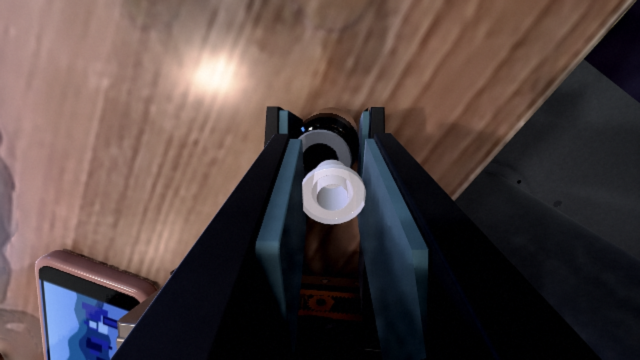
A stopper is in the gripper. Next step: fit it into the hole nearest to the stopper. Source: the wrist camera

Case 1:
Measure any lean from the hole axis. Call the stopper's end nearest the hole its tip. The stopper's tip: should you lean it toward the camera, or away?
away
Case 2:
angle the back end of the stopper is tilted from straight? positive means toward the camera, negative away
-7°
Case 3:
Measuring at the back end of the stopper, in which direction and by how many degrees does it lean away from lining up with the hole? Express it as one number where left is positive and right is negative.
-8°
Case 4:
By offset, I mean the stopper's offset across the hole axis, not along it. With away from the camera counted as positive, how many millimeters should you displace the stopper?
-1.9 mm
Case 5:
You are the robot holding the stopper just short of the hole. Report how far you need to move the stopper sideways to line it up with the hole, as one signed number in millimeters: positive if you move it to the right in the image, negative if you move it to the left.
-4.3 mm
